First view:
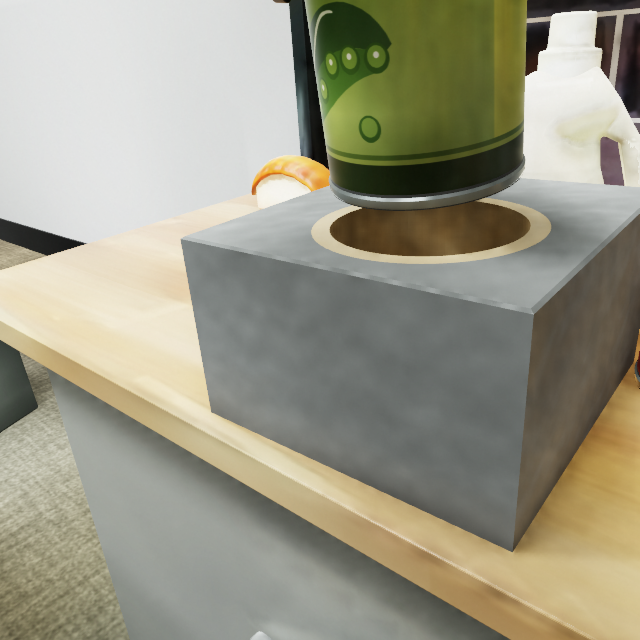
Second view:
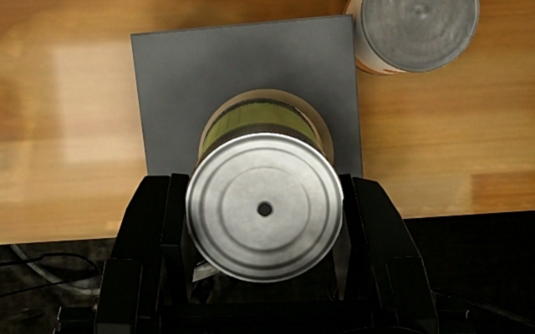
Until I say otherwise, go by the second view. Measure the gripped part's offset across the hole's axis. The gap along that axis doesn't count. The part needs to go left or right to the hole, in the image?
Right
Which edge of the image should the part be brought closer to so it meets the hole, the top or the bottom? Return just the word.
bottom
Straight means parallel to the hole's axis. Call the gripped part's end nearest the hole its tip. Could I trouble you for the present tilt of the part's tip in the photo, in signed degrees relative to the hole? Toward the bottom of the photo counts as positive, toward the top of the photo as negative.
-7°
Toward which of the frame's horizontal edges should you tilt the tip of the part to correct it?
Toward the bottom edge
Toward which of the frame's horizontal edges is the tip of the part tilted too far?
Toward the top edge
